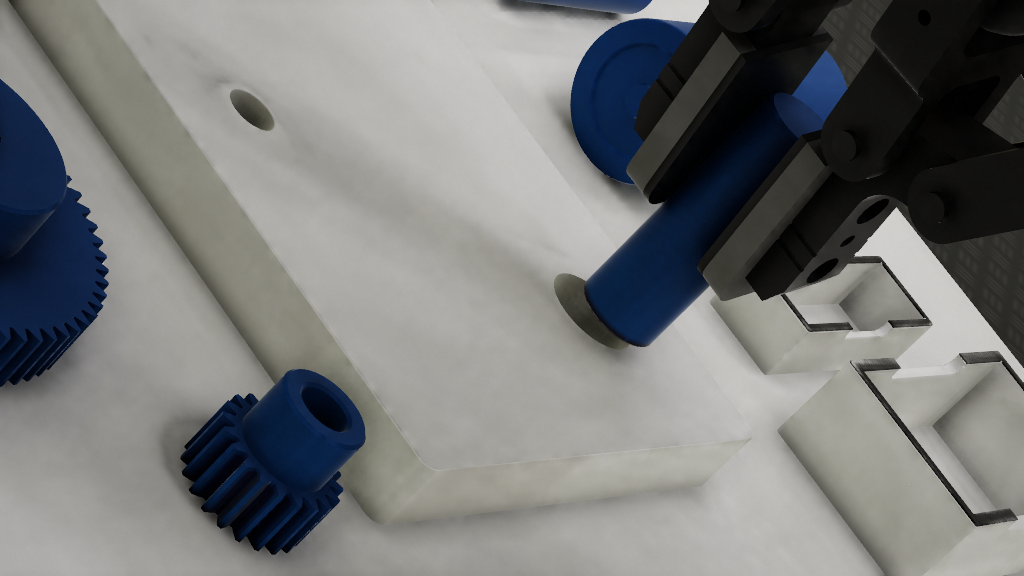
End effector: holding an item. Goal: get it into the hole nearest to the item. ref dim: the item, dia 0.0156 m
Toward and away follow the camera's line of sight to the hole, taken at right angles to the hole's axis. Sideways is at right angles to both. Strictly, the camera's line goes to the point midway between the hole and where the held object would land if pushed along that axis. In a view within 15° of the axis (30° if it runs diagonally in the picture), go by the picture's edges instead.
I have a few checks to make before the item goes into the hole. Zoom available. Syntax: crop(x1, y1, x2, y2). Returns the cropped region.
crop(440, 80, 830, 470)
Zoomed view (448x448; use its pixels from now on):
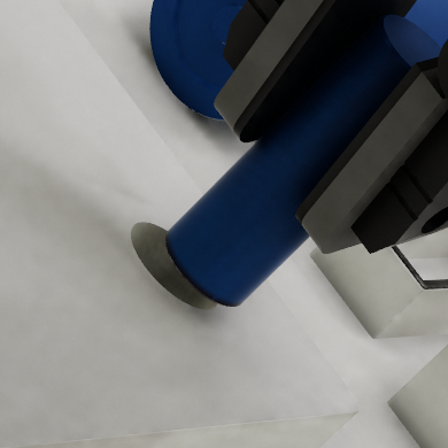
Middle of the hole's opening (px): (175, 265)
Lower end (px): (203, 268)
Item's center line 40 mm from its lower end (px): (379, 93)
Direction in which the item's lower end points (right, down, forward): [-0.63, 0.64, 0.43]
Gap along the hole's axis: 4.1 mm
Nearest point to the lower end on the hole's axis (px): (192, 247)
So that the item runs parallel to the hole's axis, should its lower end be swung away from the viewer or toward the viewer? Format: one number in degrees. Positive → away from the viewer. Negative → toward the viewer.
-1.2
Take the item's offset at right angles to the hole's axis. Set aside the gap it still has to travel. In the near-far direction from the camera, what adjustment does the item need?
Move it farther from the camera.
